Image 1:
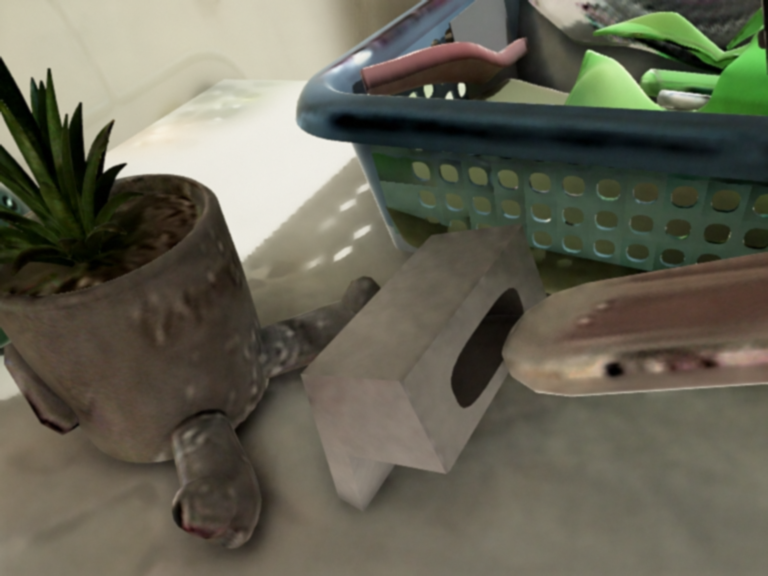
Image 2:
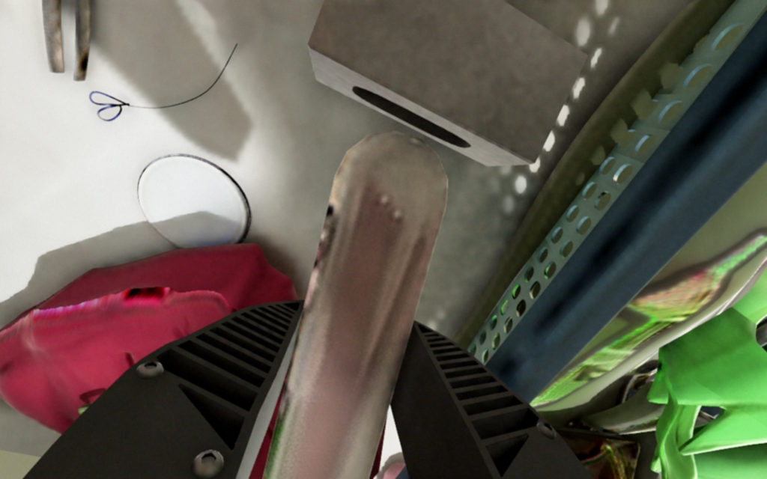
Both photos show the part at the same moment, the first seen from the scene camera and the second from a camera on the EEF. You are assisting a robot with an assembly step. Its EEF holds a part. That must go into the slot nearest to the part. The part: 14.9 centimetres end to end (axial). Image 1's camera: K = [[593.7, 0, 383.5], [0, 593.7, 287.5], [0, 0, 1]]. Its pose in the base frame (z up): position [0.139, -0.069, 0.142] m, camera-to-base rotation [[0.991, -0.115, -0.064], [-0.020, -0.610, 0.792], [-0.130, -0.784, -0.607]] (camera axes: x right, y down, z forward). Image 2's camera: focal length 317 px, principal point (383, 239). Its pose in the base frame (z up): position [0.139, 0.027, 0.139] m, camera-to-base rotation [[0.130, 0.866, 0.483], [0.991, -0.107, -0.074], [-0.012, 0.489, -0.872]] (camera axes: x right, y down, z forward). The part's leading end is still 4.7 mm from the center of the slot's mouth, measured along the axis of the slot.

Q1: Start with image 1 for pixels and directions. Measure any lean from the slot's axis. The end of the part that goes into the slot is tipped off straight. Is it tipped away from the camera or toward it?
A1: toward
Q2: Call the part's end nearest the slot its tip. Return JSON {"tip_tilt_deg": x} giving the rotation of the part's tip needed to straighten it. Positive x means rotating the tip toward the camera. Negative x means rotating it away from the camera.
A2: {"tip_tilt_deg": -5.3}
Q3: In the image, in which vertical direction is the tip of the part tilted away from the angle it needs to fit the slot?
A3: Down
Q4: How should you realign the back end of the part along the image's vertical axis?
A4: Tilt it down
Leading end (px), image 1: (508, 343)
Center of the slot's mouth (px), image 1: (490, 343)
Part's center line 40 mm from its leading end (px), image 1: (703, 319)
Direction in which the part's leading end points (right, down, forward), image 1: [-0.81, 0.17, 0.57]
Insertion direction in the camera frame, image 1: [-0.75, 0.05, 0.66]
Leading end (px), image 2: (406, 135)
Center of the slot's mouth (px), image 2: (412, 119)
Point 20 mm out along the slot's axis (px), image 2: (384, 184)
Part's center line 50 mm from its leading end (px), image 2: (363, 299)
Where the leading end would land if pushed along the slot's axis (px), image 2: (413, 119)
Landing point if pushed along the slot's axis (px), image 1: (490, 343)
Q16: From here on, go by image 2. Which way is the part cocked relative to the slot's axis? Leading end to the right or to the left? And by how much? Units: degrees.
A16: Left, 9.0°
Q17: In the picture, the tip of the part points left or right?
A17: left
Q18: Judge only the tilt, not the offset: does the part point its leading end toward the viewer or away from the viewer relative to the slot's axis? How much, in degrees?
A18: Away, 1.1°
